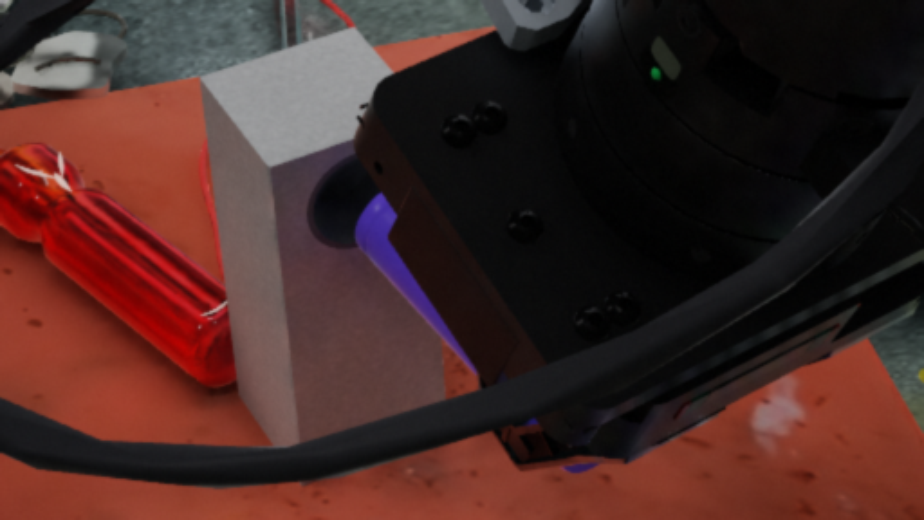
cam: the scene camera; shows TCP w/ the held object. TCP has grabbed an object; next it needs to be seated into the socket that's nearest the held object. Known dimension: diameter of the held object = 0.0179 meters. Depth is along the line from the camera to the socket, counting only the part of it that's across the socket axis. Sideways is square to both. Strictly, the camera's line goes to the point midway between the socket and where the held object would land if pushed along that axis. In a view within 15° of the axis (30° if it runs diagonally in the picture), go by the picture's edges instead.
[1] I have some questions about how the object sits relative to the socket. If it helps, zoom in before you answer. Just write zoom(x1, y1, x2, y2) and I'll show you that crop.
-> zoom(230, 50, 500, 320)
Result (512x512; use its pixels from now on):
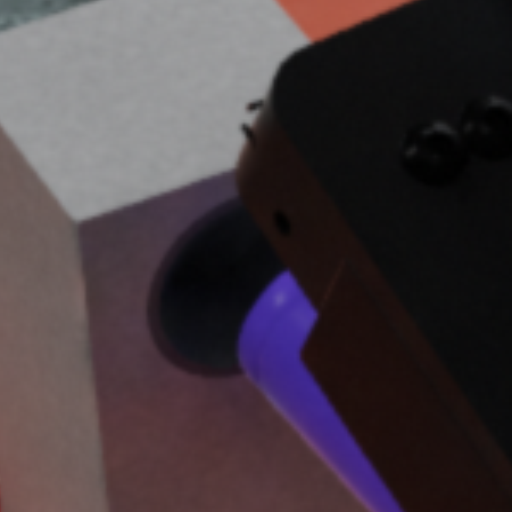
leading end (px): (303, 308)
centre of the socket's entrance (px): (248, 284)
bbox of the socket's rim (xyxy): [159, 200, 335, 366]
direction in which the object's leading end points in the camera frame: [-0.59, -0.63, 0.51]
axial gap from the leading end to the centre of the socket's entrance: 3 mm
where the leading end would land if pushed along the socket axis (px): (292, 294)
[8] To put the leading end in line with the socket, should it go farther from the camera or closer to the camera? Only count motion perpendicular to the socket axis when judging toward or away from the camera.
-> closer
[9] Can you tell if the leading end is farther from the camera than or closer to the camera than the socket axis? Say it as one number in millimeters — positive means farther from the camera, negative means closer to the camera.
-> 5
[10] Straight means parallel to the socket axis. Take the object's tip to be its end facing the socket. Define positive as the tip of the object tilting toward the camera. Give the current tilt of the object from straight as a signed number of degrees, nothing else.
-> 14
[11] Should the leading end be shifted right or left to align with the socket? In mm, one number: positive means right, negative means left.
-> -3
